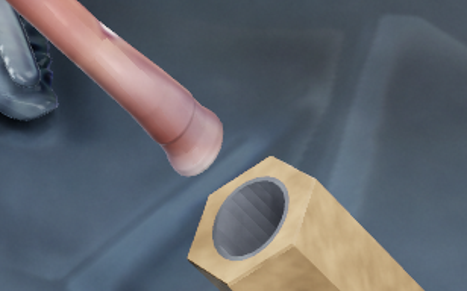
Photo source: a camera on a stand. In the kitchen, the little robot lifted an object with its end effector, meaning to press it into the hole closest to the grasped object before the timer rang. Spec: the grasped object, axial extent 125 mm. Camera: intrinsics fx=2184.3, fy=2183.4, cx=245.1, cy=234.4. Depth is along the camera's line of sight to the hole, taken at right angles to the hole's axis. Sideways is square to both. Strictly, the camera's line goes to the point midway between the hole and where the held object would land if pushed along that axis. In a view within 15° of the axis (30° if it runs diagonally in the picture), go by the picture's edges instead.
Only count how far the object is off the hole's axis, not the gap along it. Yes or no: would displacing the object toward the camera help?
No
